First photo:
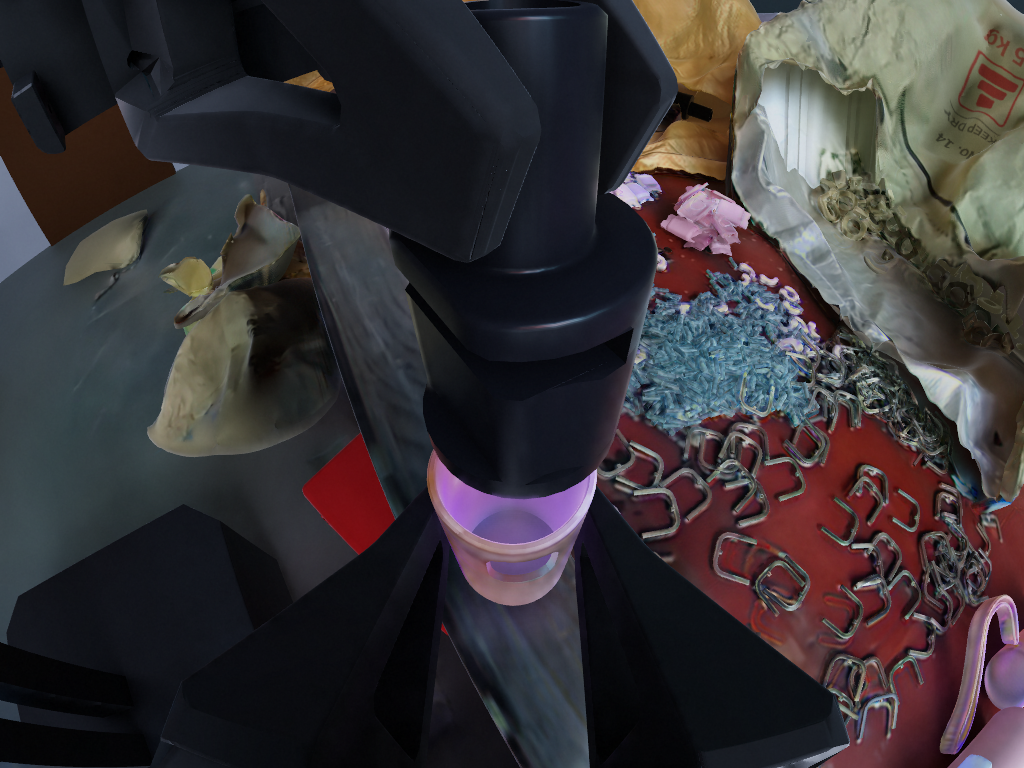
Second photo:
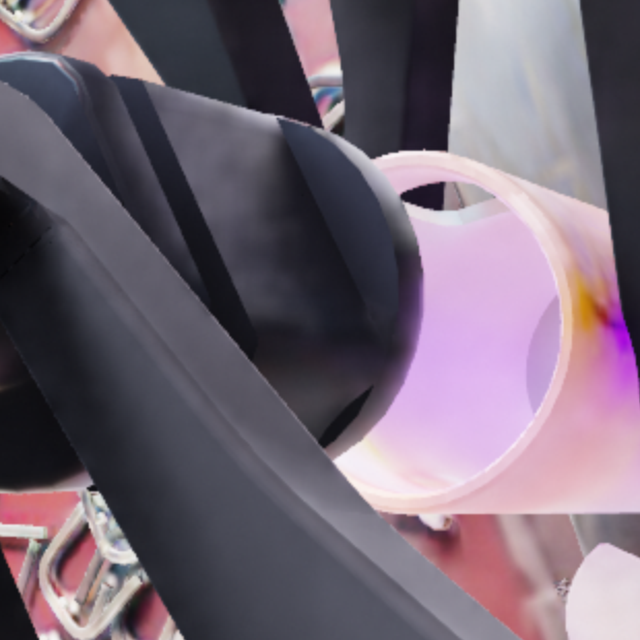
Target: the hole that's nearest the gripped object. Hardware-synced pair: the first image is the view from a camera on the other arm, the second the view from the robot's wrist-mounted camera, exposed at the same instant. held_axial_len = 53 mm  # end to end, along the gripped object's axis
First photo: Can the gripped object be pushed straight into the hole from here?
Not yet. Swing the gripped object's back end 2.5° toward the camera, pivoting on its leading end. Shift the gripped object 1.5 mm left and 0.6 mm away from the camera. Then slide it straight in.
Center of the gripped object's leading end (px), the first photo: (522, 416)
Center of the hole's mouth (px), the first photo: (512, 469)
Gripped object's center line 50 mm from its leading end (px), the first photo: (511, 35)
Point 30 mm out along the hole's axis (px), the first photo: (511, 366)
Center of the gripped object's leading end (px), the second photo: (267, 298)
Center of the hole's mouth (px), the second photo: (402, 329)
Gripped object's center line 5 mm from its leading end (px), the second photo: (232, 294)
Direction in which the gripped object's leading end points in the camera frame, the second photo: [0.60, 0.07, 0.79]
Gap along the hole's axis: 19.1 mm
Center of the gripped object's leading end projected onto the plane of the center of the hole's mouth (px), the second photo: (387, 321)
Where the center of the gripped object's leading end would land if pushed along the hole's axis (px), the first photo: (520, 472)
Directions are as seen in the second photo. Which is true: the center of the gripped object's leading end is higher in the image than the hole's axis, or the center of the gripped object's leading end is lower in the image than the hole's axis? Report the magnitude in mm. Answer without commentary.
Higher, 0.5 mm
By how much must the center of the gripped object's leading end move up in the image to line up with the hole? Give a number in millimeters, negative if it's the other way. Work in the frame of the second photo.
-0.5
